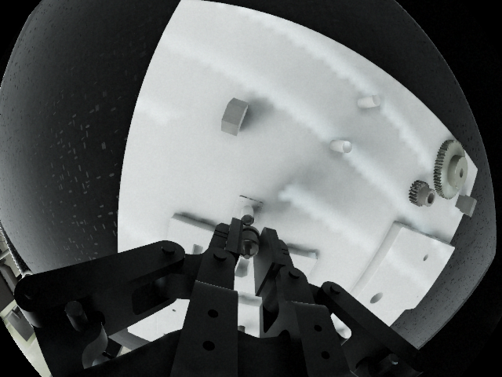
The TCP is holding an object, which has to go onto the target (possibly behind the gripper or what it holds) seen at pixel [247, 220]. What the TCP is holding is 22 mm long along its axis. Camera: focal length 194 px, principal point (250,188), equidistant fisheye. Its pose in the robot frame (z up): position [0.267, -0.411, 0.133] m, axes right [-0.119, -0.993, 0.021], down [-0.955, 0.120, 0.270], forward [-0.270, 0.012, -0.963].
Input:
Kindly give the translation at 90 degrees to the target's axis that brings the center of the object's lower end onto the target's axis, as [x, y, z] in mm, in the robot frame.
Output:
[9.3, -0.9, 0.0]

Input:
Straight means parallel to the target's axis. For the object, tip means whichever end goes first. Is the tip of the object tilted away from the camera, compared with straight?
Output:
No

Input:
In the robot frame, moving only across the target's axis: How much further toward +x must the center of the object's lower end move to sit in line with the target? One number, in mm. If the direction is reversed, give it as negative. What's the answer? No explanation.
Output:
9.3

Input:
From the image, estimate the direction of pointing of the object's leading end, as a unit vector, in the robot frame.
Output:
[0.04, -0.04, -1.00]

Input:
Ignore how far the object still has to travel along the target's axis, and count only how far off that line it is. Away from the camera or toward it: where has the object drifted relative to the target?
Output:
Away from it

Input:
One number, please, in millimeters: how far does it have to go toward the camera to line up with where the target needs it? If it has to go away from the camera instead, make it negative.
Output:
+9.4 mm

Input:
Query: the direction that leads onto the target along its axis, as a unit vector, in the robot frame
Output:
[0.00, 0.00, -1.00]

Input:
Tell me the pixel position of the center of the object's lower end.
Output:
(248,235)

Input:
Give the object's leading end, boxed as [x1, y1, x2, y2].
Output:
[236, 224, 259, 244]

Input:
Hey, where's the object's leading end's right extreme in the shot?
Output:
(259,235)

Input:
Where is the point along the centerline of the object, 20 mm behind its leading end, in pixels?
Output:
(247,254)

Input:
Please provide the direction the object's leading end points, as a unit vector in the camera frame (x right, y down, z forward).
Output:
[0.01, -0.32, 0.95]

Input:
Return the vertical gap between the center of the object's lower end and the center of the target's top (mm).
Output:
2.3 mm

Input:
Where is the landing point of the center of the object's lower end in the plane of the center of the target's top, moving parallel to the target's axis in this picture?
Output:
(247,233)

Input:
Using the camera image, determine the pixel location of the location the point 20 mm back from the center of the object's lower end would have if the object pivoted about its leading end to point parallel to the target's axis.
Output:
(248,253)

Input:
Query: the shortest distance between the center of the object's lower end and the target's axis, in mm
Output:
9.4 mm

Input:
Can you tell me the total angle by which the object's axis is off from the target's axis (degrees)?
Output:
3.4 deg
